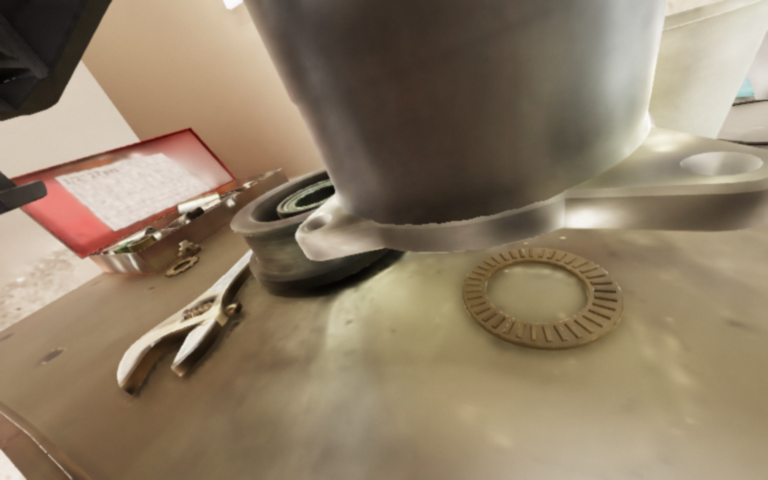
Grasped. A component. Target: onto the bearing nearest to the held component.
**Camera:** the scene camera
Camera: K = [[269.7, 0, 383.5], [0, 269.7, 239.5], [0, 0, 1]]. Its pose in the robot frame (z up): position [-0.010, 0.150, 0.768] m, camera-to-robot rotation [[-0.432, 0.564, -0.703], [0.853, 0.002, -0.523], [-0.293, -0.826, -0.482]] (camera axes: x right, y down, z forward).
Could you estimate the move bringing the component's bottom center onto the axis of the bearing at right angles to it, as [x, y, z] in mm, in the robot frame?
[11.6, 22.9, 0.0]

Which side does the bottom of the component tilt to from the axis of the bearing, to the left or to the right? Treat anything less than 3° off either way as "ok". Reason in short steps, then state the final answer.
Bottom at (472, 168)
50 mm back along its center line: (450, 37)
If it were straight, that would be at (453, 36)
The difference has a component of 1.8 px to the left
At about 3.03 px/mm, that's 1.8 / 3.03 = 0.6 mm
Its upper end leans asin(0.6 / 50) = 1° that way, so its bottom points to the right
Answer: ok

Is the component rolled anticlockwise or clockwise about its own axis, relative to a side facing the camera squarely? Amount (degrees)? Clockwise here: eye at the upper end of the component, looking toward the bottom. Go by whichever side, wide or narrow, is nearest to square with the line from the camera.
clockwise, 5°

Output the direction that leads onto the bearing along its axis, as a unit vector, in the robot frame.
[0.00, 0.00, -1.00]

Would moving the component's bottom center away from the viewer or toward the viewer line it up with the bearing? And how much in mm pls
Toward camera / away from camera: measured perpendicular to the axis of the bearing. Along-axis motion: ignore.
toward, 15.0 mm

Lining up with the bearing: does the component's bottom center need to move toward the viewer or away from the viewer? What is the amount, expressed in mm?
toward, 15.0 mm

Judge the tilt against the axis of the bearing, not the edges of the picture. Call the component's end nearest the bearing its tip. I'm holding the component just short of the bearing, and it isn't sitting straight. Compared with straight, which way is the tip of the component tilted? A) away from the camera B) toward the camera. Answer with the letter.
A

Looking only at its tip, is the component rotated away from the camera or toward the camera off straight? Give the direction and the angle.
Away from the camera, 4°

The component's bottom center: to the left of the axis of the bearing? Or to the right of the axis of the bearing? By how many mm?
left, 20.8 mm

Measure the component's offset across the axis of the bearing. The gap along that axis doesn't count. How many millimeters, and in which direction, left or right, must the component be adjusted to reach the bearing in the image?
20.8 mm, right
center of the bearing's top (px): (532, 285)
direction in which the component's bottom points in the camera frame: [0.32, 0.79, 0.52]
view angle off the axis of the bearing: 47°
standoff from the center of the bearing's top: 57.7 mm
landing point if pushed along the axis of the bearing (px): (486, 267)
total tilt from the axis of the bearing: 4°
